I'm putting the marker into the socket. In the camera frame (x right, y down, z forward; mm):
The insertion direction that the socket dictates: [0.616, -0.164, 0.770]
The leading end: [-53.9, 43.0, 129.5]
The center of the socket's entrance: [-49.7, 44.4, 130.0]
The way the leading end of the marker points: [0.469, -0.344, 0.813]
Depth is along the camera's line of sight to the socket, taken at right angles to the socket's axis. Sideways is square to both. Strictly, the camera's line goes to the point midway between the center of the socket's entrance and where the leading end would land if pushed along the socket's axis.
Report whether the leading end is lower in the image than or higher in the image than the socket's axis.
Higher
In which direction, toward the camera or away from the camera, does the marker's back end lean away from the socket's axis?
Toward
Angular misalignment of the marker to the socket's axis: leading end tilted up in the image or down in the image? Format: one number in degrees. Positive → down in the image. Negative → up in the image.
-13
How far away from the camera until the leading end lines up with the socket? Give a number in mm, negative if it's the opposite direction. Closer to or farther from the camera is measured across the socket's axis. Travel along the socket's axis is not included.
-2.0
